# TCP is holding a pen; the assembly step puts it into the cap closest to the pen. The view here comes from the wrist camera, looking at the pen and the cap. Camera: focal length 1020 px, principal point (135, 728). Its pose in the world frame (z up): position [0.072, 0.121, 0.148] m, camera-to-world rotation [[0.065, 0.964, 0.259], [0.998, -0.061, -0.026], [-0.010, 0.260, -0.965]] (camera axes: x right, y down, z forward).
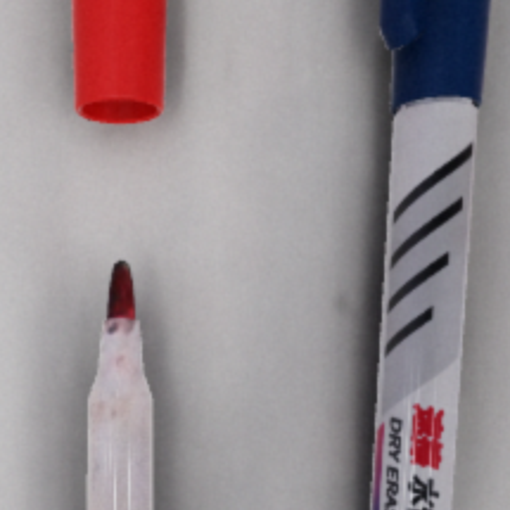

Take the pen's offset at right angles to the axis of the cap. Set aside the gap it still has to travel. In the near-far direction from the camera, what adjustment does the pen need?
Move it farther from the camera.
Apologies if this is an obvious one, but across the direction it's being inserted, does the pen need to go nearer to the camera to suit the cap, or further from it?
further
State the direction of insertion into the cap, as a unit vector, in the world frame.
[-1.00, 0.07, 0.03]
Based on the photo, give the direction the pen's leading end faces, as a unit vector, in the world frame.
[-1.00, 0.08, 0.00]
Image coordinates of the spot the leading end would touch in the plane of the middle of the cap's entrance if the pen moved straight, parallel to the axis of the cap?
(121, 101)
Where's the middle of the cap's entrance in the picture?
(119, 112)
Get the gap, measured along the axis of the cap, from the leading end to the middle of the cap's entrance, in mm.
17 mm
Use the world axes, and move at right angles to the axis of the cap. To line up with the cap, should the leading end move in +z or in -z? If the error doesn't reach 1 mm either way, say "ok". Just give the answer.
-z
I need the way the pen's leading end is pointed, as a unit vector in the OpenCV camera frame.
[0.01, -0.96, -0.26]
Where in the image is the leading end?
(121, 260)
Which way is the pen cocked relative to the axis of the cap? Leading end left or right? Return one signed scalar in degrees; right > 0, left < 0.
1
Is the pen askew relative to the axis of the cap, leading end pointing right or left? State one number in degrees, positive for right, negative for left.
1
